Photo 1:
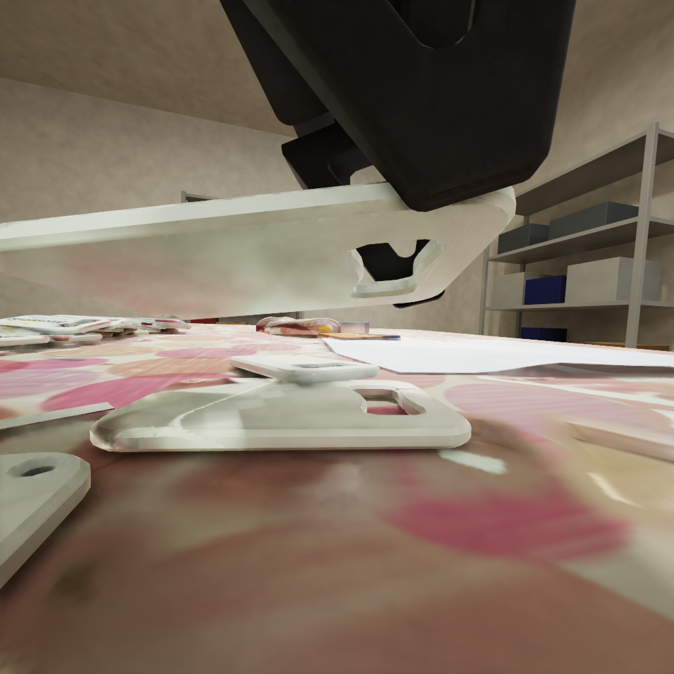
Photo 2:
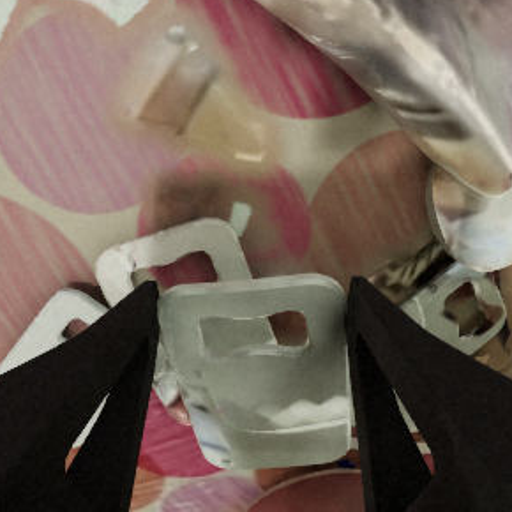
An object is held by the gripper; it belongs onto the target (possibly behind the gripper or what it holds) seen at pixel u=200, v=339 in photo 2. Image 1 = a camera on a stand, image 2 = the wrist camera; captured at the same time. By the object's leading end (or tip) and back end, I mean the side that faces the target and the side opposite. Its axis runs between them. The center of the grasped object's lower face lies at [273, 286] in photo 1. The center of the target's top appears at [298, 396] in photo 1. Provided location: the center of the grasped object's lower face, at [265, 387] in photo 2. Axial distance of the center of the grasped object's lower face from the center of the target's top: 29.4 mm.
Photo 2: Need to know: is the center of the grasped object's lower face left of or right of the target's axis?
right
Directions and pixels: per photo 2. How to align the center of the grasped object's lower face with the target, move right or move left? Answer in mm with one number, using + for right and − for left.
-17.2
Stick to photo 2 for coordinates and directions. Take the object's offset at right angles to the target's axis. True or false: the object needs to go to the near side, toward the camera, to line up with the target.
True
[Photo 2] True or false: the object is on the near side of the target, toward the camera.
False
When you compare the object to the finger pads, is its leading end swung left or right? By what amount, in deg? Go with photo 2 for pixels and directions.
Unclear from this view: probably between 12.0° left and 16.0° right. I'd look again from closer, or from another side.
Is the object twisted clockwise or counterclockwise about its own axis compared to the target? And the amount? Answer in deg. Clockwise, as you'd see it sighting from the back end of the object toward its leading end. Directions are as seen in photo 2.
9.6° clockwise
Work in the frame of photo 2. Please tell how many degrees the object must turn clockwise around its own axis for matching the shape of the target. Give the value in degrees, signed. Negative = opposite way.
-9.6
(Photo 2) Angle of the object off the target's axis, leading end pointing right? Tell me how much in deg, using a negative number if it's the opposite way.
11.6
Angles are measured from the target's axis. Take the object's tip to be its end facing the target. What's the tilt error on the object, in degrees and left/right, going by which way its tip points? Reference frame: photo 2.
11.6° right
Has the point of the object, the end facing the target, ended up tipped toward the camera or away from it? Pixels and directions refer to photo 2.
Toward the camera
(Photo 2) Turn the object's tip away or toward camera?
away
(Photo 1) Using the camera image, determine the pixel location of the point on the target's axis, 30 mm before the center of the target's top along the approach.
[300, 291]
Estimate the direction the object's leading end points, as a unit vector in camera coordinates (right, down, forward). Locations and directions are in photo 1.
[0.06, 0.99, -0.15]
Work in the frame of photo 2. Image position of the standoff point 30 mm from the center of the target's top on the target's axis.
[206, 393]
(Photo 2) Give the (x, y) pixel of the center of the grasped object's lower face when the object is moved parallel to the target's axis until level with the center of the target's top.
[249, 336]
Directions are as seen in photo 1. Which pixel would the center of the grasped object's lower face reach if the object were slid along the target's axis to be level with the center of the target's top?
[270, 416]
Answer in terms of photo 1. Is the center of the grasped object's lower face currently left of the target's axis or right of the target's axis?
left
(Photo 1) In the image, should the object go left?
No
